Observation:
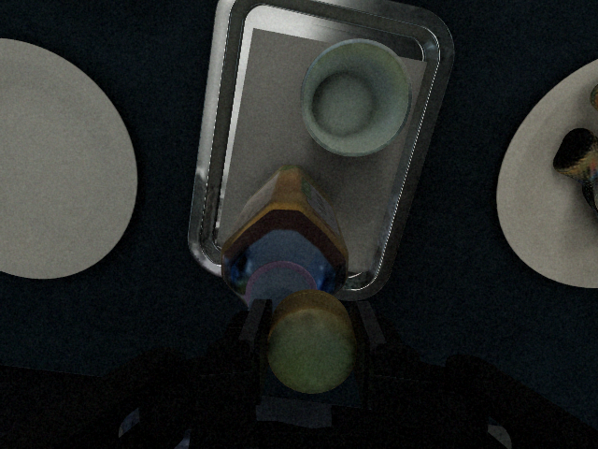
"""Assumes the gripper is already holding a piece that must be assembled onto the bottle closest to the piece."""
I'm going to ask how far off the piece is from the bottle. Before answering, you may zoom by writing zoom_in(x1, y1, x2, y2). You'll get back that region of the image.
zoom_in(230, 210, 450, 430)
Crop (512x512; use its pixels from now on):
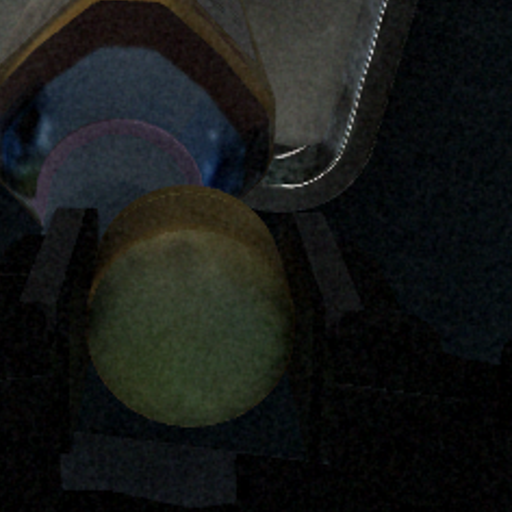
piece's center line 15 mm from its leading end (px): (188, 312)
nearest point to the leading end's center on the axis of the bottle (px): (111, 276)
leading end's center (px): (187, 275)
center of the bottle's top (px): (114, 250)
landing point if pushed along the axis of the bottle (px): (186, 249)
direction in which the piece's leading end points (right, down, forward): [0.02, -0.11, 0.99]
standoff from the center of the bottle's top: 8.9 mm
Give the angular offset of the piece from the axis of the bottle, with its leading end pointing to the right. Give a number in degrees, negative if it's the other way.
+1
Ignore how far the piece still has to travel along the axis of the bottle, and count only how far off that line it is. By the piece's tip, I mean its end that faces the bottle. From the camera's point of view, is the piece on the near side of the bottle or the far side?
The near side.
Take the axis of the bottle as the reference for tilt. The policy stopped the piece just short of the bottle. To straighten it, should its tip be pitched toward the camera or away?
Its tip should be pitched toward the camera.
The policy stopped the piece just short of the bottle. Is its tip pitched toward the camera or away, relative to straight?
Its tip is pitched away from the camera.
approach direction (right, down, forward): [0.02, -0.28, 0.96]
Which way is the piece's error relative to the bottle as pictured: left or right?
Right
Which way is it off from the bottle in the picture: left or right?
Right
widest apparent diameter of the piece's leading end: 188 px
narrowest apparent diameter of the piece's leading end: 180 px
